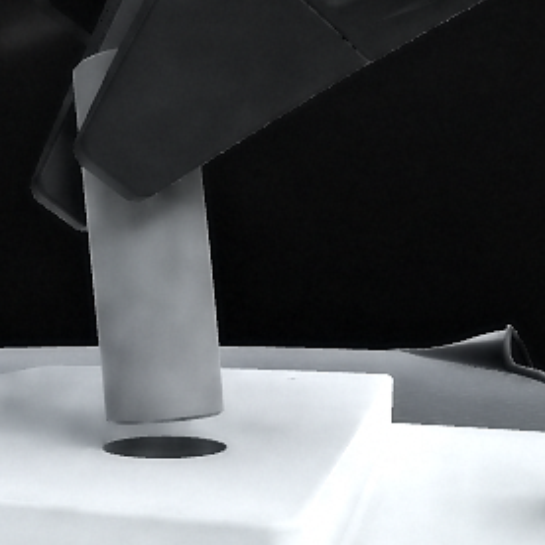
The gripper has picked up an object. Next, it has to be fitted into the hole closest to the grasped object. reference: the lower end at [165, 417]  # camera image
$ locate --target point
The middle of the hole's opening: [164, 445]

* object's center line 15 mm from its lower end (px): [155, 306]
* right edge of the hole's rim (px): [226, 445]
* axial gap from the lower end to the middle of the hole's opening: 3.9 mm
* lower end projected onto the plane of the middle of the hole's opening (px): [165, 445]
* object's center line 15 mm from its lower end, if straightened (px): [163, 306]

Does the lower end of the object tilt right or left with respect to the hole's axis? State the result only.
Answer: right

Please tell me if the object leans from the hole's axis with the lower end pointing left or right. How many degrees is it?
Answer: 4.3° right

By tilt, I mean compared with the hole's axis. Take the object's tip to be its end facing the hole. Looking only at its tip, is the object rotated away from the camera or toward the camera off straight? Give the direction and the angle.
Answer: Toward the camera, 3.5°

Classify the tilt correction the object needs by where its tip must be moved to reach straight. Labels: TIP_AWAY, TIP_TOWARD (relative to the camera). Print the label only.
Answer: TIP_AWAY
